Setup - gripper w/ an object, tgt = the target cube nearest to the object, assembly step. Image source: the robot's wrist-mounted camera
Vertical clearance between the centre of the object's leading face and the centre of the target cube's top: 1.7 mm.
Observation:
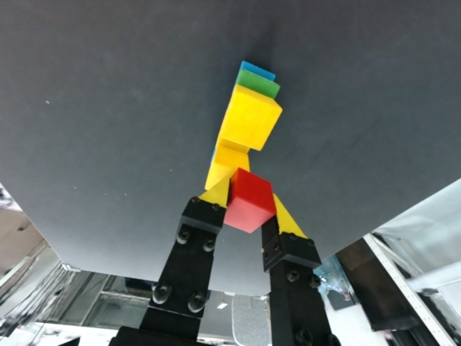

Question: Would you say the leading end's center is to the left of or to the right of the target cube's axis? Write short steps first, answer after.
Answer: Leading end at (245, 186), target cube at (226, 181)
Gap along the axis ≈ 1.7 mm
Pushed straight on, it lands at (245, 185)
Its miss has a component of 18.7 px right
Scale that way ≈ 1.21 px/mm
Offset = 18.7 / 1.21 = 15.5 mm
=> Right

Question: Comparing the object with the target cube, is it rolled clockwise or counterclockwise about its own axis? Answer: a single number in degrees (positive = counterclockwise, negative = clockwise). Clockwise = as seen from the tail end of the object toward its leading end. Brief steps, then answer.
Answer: Across its leading end, its midline runs from (229, 178) to (260, 193)
Matched to the target cube, that would run from (227, 180) to (261, 191)
So it's rolled about 10° clockwise
=> -10

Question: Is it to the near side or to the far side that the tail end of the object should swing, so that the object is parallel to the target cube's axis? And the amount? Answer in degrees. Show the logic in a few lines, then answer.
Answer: Leading end at (245, 186)
20 mm back along its center line: (244, 205)
If it were straight, that would be at (246, 205)
The difference has a component of 0.5 px to the far side
At about 0.94 px/mm, that's 0.5 / 0.94 = 0.5 mm
Its tail end leans asin(0.5 / 20) = 1° that way, so its leading end points to the near side
=> Near side, 1°

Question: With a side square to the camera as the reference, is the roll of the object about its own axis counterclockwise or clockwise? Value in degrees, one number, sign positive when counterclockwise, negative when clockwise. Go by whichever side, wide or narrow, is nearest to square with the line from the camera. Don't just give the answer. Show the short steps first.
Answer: Across its leading end, its midline runs from (229, 178) to (260, 193)
Square to the camera, that would run from (227, 185) to (263, 187)
So it's rolled about 31° clockwise
=> -31

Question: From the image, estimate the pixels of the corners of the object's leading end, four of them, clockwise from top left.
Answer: (238, 165), (271, 182), (250, 203), (220, 189)

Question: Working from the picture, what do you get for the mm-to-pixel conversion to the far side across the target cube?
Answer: 0.9

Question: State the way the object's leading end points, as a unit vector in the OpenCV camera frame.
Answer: [0.09, -0.62, 0.78]
